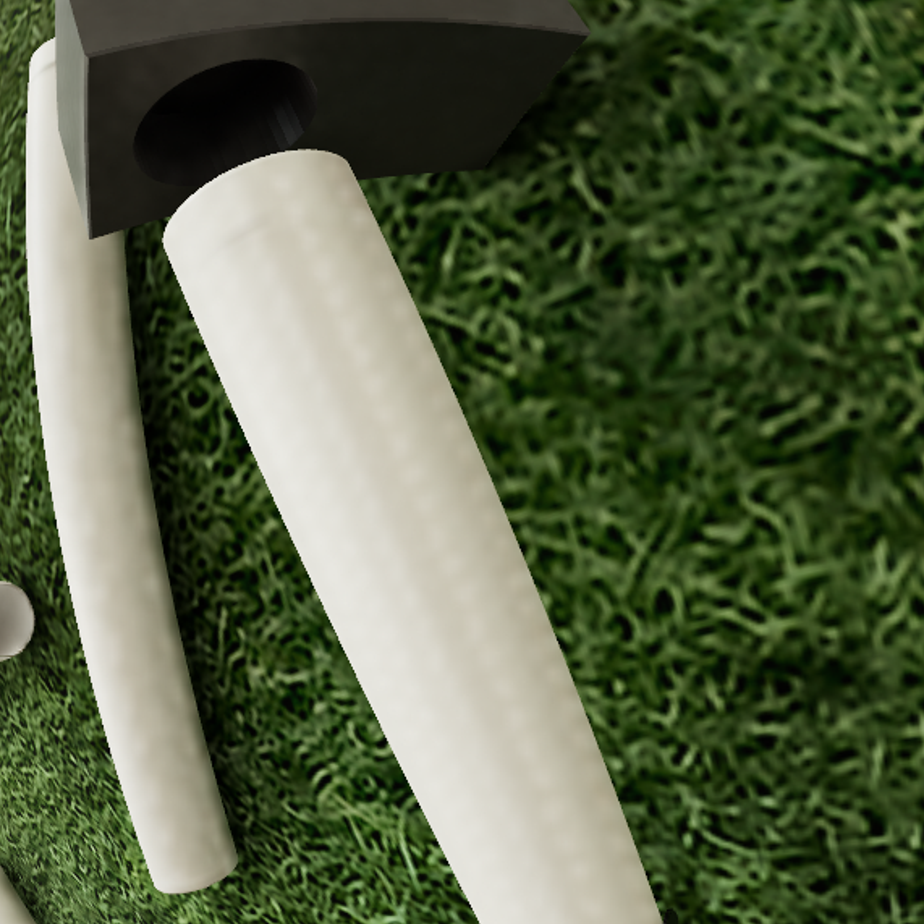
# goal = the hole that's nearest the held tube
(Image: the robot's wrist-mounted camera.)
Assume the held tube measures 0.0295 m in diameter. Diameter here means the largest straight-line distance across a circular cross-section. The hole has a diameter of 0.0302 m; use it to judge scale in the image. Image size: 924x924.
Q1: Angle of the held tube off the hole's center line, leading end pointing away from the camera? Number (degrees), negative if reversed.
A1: -8

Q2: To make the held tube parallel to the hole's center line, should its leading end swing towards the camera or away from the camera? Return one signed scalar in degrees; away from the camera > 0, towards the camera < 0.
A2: 8

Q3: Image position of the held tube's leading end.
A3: (257, 206)

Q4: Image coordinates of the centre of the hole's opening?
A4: (226, 126)

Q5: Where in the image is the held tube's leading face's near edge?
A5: (239, 164)

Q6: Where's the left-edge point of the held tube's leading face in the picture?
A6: (166, 250)

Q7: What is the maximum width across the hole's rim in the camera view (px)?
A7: 195 px

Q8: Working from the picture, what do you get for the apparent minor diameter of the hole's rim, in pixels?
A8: 110 px

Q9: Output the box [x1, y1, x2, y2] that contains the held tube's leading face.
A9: [162, 148, 349, 259]

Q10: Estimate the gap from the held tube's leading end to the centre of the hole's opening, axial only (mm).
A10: 20 mm

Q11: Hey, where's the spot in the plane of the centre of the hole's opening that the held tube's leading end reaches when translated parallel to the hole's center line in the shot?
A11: (223, 125)
